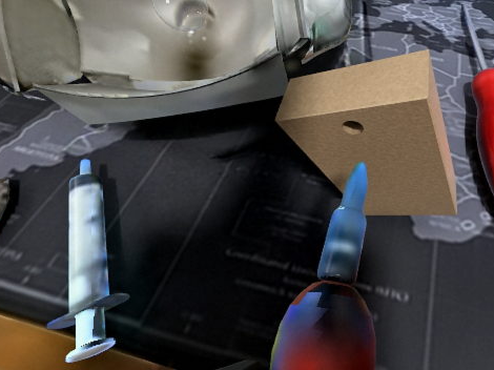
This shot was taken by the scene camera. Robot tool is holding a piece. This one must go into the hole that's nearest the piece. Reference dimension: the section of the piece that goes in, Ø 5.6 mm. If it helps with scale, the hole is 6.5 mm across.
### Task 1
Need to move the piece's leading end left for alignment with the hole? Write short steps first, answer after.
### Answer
Leading end at (361, 162), hole at (352, 127)
Gap along the axis ≈ 12.1 mm
Pushed straight in, it lands at (366, 126)
Its miss has a component of 13.9 px right
Scale that way ≈ 3.47 px/mm
Offset = 13.9 / 3.47 = 4.0 mm
Final answer: Yes
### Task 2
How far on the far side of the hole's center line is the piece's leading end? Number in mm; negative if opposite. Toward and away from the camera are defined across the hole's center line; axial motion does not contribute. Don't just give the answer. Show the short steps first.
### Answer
Leading end at (361, 162), hole at (352, 127)
Gap along the axis ≈ 12.1 mm
Pushed straight in, it lands at (366, 126)
Its miss has a component of 4.0 px toward the camera
Scale that way ≈ 2.09 px/mm
Offset = 4.0 / 2.09 = 1.9 mm
Final answer: -1.9
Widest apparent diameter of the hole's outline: 22 px
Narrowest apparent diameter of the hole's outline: 13 px
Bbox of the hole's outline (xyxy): [341, 120, 363, 134]
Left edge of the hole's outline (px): (341, 125)
